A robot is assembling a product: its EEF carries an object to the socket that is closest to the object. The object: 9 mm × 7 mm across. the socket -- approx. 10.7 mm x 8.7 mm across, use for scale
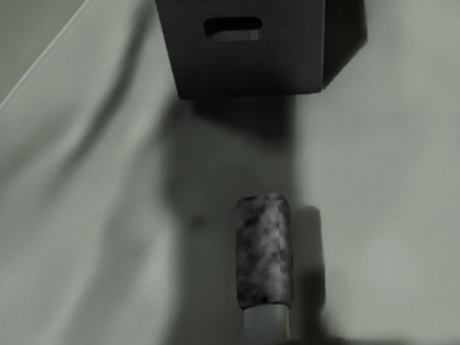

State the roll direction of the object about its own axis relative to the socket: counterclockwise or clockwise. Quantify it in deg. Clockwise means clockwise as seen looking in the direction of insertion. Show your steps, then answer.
Across its leading end, its midline runs from [239, 201] to [286, 194]
Matched to the socket, that would run from [238, 199] to [287, 196]
So it's rolled about 14° counterclockwise
Answer: 14° counterclockwise

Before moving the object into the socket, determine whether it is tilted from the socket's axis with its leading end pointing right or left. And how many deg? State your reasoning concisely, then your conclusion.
Leading end at [262, 198]
20 mm back along its center line: [266, 311]
If it were straight, that would be at [265, 311]
The difference has a component of 0.6 px right
At about 6.06 px/mm, that's 0.6 / 6.06 = 0.1 mm
Its rear end leans asin(0.1 / 20) = 0° that way
Answer: 0°

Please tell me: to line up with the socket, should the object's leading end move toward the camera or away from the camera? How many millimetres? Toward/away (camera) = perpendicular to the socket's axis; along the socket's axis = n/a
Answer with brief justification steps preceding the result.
Leading end at [262, 198], socket at [233, 29]
Gap along the axis ≈ 30.8 mm
Pushed straight in, it lands at [259, 45]
Its miss has a component of 16.9 px away from the camera
Scale that way ≈ 2.64 px/mm
Offset = 16.9 / 2.64 = 6.4 mm
Answer: 6.4 mm toward

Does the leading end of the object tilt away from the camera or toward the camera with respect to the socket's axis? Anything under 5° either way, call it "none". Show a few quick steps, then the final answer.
Leading end at [262, 198]
20 mm back along its center line: [266, 311]
If it were straight, that would be at [265, 311]
The difference has a component of 0.2 px toward the camera
At about 1.58 px/mm, that's 0.2 / 1.58 = 0.1 mm
Its rear end leans asin(0.1 / 20) = 0° that way
Answer: none

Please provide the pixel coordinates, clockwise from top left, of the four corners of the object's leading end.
[233, 195], [281, 188], [291, 201], [245, 208]

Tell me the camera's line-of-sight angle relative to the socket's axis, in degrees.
60

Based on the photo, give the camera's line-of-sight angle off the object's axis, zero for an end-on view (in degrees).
69

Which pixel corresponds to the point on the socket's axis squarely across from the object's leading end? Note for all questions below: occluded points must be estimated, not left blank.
[235, 185]
